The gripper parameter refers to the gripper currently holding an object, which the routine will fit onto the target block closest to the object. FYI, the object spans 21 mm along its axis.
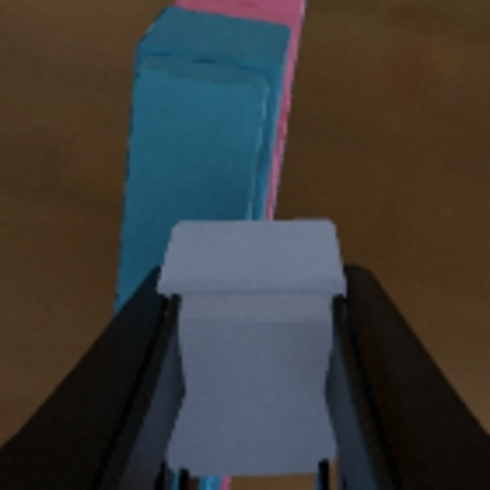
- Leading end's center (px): (254, 295)
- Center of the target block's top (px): (186, 201)
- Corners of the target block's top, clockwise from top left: (133, 66), (266, 88), (234, 323), (114, 303)
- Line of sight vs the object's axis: 28°
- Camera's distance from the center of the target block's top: 11.7 cm
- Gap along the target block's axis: 10 mm
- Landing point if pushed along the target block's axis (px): (264, 245)
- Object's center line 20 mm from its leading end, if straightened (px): (227, 424)
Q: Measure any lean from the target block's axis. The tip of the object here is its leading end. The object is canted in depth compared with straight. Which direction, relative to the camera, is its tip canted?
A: Away from the camera
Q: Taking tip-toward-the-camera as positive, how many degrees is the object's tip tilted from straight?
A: -12 degrees
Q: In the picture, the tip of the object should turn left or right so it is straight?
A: right
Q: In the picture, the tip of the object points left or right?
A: left
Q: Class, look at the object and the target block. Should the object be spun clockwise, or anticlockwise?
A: clockwise
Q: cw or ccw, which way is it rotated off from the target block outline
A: ccw
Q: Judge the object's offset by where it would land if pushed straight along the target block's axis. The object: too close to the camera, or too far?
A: Too far
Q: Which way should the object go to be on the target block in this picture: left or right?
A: left
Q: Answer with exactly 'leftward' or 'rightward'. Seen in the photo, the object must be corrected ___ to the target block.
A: leftward
